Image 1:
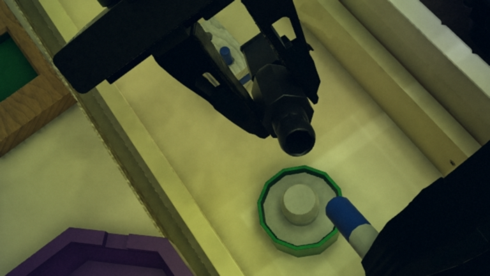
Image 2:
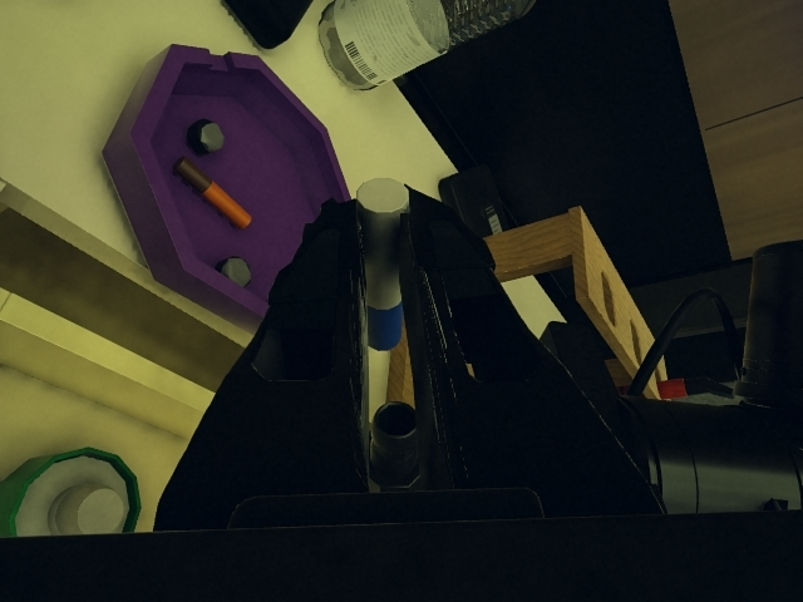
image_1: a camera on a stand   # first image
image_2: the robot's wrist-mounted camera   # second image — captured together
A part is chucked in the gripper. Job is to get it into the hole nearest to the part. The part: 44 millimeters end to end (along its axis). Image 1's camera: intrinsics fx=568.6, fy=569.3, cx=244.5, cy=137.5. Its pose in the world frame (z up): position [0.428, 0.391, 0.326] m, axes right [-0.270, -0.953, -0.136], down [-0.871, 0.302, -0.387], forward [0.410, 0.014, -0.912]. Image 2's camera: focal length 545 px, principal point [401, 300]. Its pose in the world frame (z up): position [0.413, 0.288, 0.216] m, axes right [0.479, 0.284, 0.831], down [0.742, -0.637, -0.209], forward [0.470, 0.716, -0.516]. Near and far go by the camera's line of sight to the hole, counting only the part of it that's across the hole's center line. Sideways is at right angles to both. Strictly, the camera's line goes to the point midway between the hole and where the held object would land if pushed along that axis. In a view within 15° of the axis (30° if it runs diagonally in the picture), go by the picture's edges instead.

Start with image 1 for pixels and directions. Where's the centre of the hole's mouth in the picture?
[298, 143]

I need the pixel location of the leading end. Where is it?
[336, 206]

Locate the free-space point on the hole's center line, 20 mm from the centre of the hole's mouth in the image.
[312, 174]

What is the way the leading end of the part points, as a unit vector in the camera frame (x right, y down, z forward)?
[-0.32, -0.43, 0.85]

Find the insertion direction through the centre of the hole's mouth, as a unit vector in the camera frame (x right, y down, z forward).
[-0.15, -0.53, 0.84]

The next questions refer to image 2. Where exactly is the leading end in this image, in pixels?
[382, 336]

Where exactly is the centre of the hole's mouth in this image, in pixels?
[396, 418]

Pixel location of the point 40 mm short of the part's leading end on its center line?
[382, 211]

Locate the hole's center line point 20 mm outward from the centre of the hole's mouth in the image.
[399, 372]

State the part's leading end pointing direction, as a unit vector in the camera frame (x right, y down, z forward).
[-0.03, 0.59, 0.80]

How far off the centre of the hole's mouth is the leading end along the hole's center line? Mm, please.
35 mm

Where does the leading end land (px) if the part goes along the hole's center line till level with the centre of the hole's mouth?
[379, 425]

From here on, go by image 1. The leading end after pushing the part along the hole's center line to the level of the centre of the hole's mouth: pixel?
[309, 148]

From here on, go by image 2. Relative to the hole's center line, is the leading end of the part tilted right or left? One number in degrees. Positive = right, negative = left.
1

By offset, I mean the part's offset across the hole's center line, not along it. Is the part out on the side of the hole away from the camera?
No

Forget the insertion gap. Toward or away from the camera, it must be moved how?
Away from the camera

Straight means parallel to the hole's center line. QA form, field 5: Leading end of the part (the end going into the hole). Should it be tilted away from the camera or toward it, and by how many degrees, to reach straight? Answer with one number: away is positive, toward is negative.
-11°

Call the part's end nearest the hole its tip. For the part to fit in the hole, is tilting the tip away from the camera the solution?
No

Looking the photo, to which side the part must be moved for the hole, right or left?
Right

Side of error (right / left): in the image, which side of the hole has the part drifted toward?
Left

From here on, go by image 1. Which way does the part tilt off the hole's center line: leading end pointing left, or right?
Left

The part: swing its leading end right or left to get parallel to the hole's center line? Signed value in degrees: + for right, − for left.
11

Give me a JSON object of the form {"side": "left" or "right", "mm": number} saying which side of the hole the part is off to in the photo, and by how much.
{"side": "right", "mm": 3}

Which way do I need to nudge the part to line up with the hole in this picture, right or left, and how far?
Left, 3 mm
